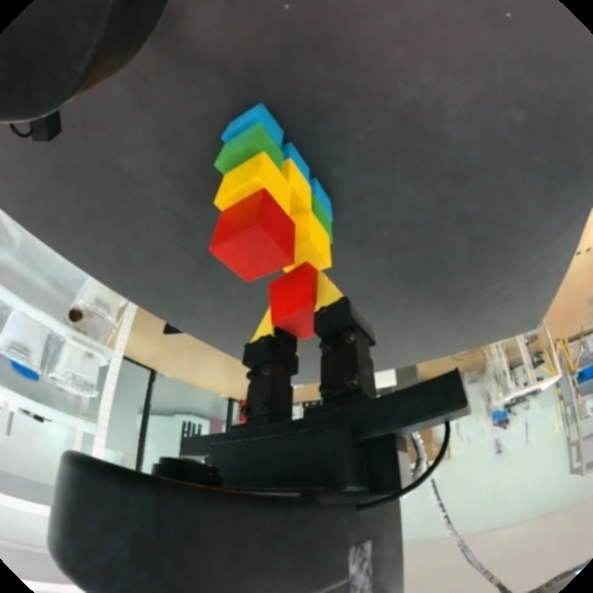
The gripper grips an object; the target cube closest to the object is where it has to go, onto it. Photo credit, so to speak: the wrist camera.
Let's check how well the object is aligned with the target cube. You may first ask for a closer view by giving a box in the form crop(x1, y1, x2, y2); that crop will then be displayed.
crop(250, 230, 390, 370)
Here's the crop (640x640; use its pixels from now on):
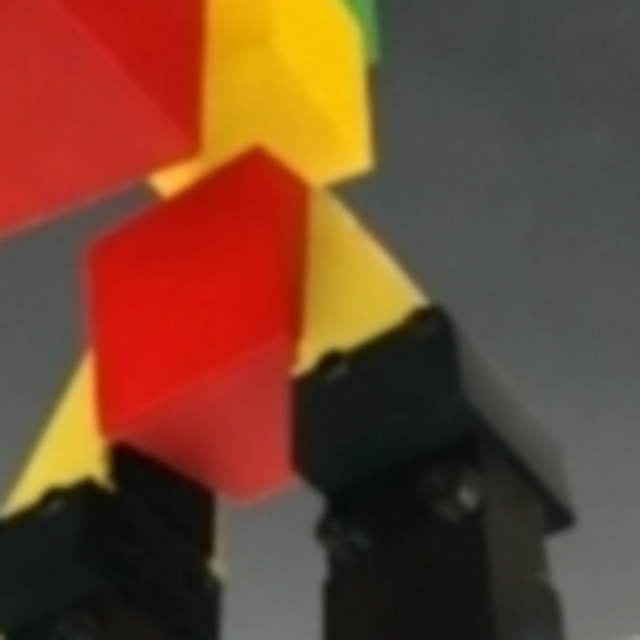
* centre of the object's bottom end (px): (236,242)
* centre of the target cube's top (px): (232,144)
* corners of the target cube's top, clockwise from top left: (82,117), (275,40), (375,171), (195,231)
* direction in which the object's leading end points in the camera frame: [-0.10, -0.82, 0.57]
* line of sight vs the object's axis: 53°
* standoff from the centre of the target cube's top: 1.4 cm
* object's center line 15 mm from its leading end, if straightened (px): (235,335)
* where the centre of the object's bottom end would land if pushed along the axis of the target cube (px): (237,164)
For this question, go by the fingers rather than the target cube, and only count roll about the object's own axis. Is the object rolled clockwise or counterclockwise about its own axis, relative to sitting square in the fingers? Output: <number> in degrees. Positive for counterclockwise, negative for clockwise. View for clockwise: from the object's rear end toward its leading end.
0
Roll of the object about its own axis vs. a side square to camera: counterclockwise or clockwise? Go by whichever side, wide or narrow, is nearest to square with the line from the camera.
counterclockwise
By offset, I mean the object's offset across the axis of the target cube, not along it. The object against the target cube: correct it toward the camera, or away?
toward the camera
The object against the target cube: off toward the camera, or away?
away
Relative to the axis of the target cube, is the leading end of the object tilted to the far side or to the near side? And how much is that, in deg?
far side, 1°
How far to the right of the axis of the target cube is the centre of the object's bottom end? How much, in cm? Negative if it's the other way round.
0.1
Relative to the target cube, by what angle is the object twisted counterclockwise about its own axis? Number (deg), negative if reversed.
8
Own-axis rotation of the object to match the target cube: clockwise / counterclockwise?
clockwise
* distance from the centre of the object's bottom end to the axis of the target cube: 0.4 cm
